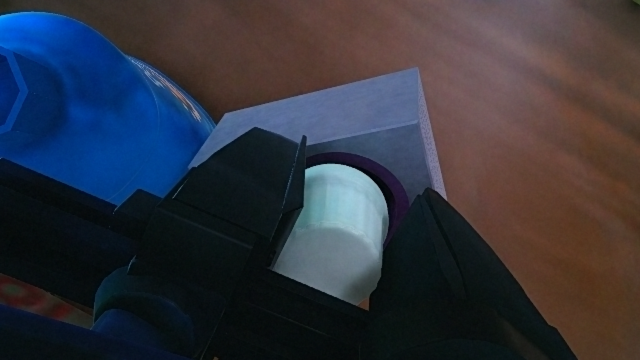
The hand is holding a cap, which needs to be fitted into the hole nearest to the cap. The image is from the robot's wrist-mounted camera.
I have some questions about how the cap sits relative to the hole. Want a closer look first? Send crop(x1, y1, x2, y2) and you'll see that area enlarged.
crop(200, 100, 450, 350)
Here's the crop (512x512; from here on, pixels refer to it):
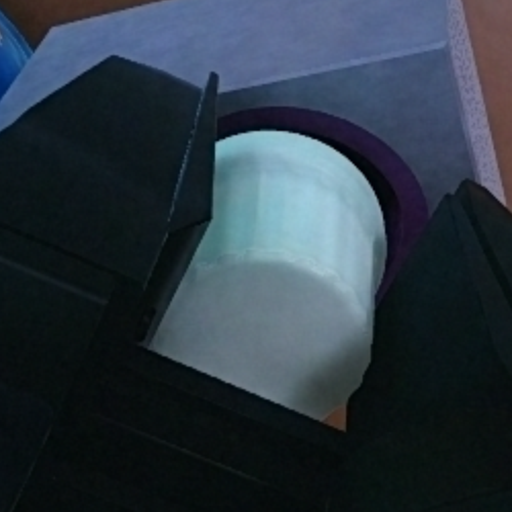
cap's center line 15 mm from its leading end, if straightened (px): (250, 324)
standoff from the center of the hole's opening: 5.2 mm
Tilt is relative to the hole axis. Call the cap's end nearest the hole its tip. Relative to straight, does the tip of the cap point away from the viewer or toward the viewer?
away
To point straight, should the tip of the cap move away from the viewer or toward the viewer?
toward
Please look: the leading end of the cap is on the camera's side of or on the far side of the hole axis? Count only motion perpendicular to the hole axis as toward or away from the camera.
camera's side
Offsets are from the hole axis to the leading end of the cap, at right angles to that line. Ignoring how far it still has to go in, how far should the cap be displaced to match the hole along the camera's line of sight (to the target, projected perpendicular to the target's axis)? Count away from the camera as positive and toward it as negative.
+2.6 mm
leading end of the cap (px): (271, 231)
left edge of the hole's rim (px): (180, 199)
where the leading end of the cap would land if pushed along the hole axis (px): (277, 203)
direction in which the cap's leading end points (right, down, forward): [0.06, -0.40, 0.92]
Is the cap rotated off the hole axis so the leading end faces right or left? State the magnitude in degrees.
4° left
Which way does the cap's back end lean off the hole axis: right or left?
right
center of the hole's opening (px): (290, 222)
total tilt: 14°
